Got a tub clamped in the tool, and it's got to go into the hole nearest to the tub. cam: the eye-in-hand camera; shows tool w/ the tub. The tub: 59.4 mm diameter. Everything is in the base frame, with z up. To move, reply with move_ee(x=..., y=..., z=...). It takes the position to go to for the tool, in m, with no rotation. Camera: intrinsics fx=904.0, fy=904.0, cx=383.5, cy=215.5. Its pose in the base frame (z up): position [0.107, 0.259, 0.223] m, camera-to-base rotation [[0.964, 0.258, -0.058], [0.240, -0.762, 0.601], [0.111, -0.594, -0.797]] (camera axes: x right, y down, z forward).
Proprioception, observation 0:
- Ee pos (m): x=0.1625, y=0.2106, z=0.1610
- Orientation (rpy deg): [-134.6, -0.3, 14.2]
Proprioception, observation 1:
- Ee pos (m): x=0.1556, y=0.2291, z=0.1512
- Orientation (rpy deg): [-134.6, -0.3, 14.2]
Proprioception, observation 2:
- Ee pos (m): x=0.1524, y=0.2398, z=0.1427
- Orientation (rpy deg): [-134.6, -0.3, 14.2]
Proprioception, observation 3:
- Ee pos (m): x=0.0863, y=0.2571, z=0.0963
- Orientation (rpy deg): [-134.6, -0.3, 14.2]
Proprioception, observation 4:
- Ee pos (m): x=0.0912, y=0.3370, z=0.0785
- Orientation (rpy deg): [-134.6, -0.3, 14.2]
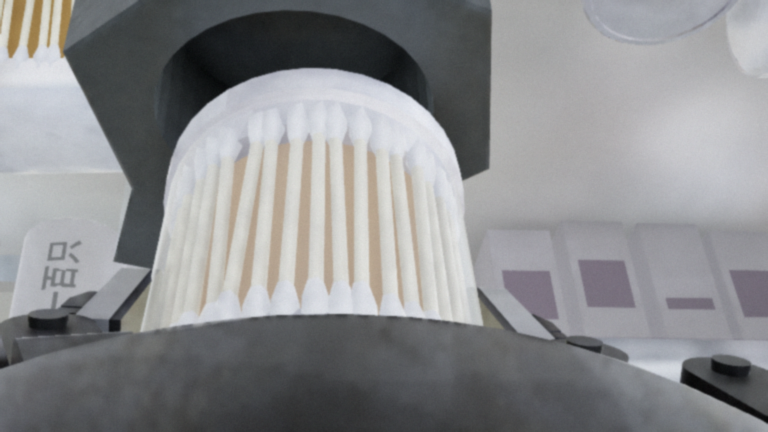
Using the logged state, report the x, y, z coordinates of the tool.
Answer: x=0.0912, y=0.3370, z=0.0785
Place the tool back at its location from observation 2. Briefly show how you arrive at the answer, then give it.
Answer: Now at x=0.0912, y=0.3370, z=0.0785
Move by x=0.0612, y=-0.0972, z=0.0642
x: 0.0912 + 0.0612 = 0.1524
y: 0.3370 - 0.0972 = 0.2398
z: 0.0785 + 0.0642 = 0.1427
=> move_ee(x=0.1524, y=0.2398, z=0.1427)
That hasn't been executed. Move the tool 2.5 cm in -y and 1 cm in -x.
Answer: move_ee(x=0.0812, y=0.3120, z=0.0785)
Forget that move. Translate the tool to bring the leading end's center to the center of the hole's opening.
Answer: move_ee(x=0.0813, y=0.3546, z=0.0793)
